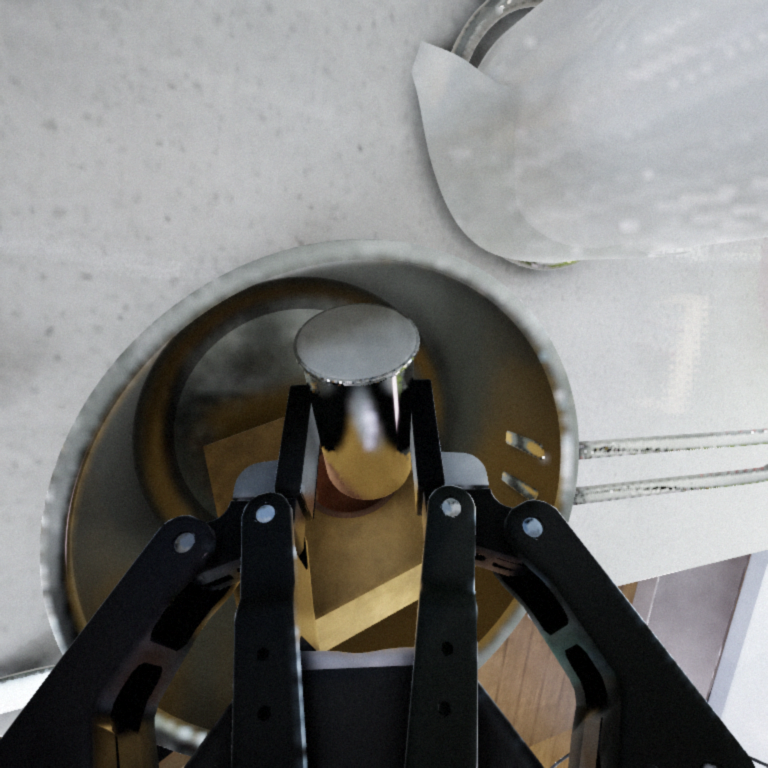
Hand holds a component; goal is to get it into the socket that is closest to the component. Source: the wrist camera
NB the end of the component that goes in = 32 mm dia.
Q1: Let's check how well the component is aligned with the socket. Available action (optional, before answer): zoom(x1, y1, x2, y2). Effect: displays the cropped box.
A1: zoom(260, 260, 590, 590)
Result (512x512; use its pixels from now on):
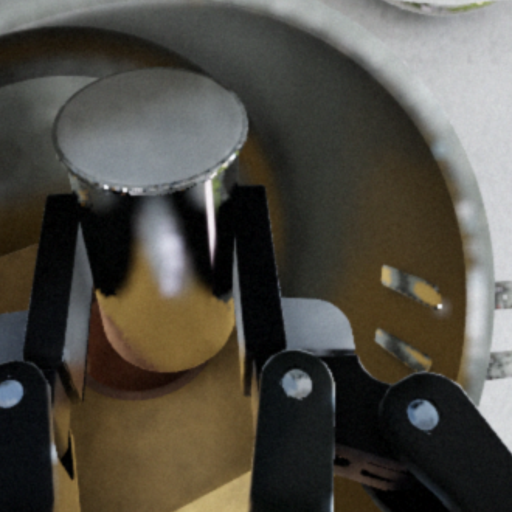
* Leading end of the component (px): x=169, y=315
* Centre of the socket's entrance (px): x=141, y=332
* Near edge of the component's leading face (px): x=179, y=373
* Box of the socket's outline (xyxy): [75, 282, 207, 391]
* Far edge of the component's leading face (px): x=161, y=264
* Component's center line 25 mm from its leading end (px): x=162, y=248
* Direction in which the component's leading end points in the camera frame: [0.03, 0.71, 0.70]
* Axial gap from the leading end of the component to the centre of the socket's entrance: 5.0 mm
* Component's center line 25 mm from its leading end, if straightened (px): x=160, y=242
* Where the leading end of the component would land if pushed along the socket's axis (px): x=170, y=327

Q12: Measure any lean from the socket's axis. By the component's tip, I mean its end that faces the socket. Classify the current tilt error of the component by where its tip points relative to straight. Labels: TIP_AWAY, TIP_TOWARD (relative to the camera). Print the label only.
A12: TIP_AWAY

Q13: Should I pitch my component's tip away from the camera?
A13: No.

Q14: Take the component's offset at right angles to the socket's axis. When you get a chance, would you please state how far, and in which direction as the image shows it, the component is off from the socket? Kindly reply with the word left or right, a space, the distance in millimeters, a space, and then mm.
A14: right 7.4 mm

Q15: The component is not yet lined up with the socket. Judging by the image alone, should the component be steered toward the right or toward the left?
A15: Toward the left
